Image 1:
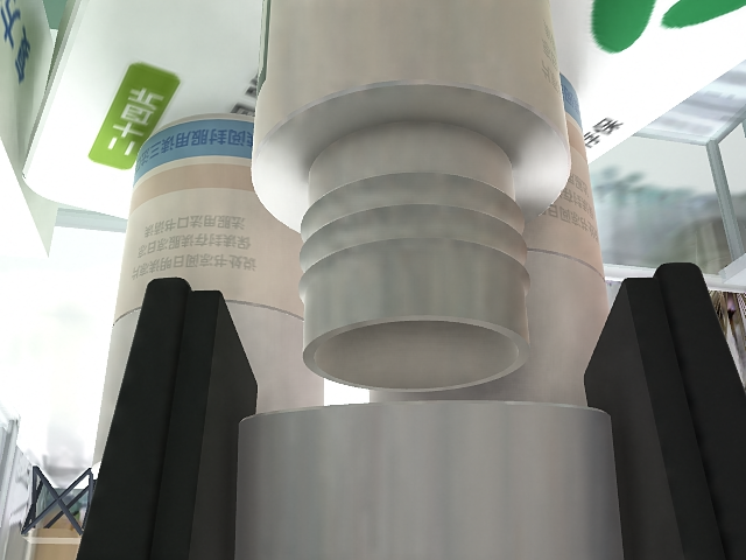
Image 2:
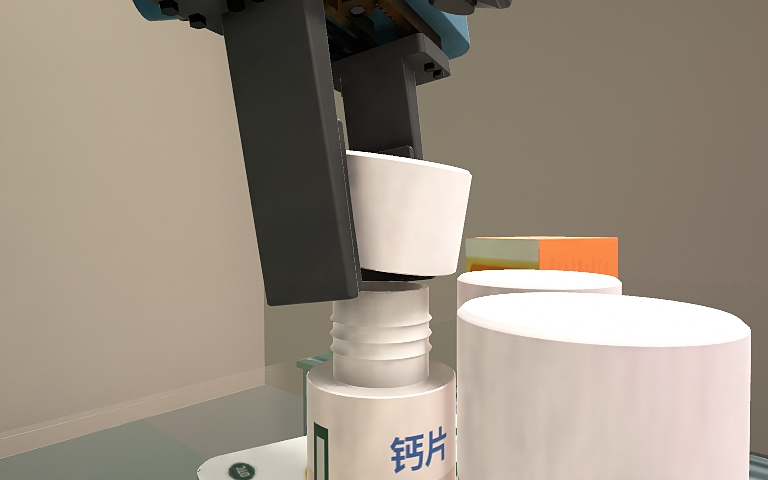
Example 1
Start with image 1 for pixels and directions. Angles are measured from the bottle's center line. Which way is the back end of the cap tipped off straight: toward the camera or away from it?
The back end is tipped away from the camera.

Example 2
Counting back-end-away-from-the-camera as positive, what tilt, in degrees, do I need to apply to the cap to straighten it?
-10 degrees

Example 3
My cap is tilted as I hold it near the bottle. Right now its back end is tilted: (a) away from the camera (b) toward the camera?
a
